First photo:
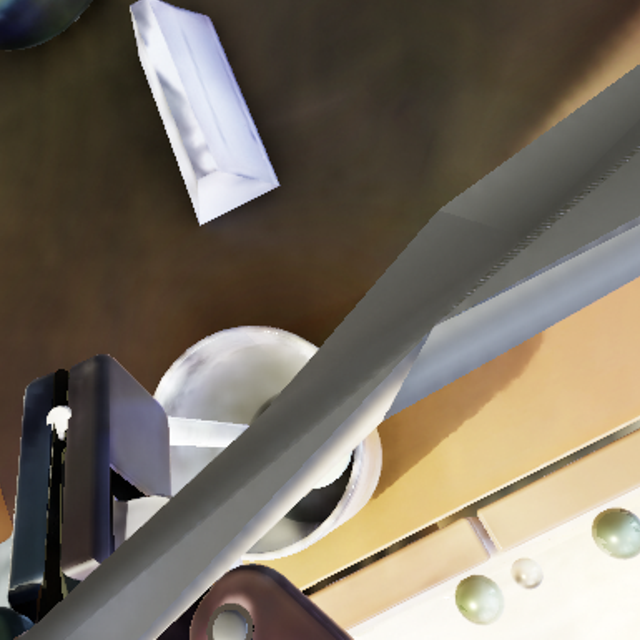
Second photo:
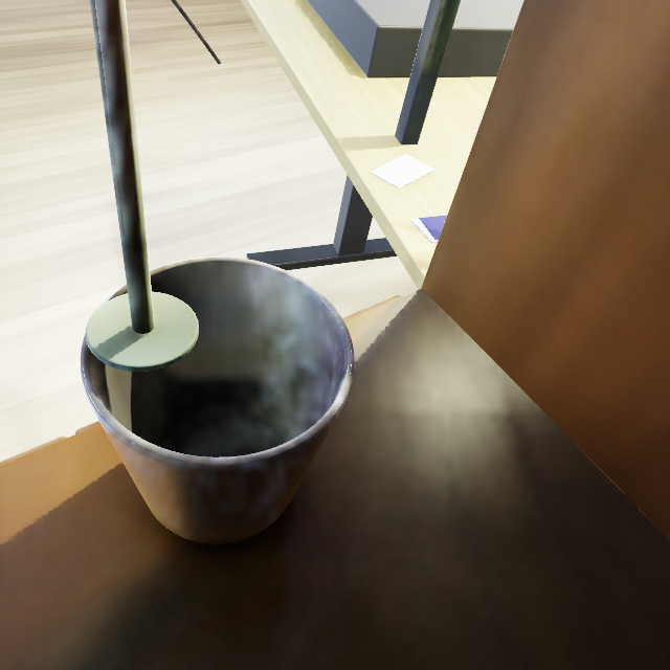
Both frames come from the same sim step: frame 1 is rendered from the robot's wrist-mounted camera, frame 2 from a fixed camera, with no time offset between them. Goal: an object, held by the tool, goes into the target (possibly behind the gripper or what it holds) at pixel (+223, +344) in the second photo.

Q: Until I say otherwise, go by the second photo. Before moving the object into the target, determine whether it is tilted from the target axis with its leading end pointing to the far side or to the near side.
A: Near side
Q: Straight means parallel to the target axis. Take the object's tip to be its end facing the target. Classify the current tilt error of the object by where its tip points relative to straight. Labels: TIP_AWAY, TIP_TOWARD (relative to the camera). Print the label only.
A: TIP_TOWARD
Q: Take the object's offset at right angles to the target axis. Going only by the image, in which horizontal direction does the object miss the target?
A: Leftward
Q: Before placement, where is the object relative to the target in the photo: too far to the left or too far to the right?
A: It's too far to the left.
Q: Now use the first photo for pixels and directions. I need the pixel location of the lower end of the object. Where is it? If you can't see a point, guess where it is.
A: (307, 441)
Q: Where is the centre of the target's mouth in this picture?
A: (247, 438)
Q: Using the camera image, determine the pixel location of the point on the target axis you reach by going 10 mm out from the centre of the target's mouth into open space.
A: (235, 435)
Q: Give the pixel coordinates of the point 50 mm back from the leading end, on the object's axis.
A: (246, 436)
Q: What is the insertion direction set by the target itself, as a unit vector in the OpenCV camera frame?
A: [0.45, 0.27, 0.85]
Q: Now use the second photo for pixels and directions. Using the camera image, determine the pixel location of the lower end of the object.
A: (144, 332)
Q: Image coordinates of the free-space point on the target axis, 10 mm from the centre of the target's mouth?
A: (224, 317)
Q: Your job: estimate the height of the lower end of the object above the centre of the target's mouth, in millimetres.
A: 3.4 mm
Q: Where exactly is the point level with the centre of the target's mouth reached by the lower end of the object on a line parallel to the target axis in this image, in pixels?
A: (145, 341)
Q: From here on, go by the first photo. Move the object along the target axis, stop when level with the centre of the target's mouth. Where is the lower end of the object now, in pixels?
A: (310, 442)
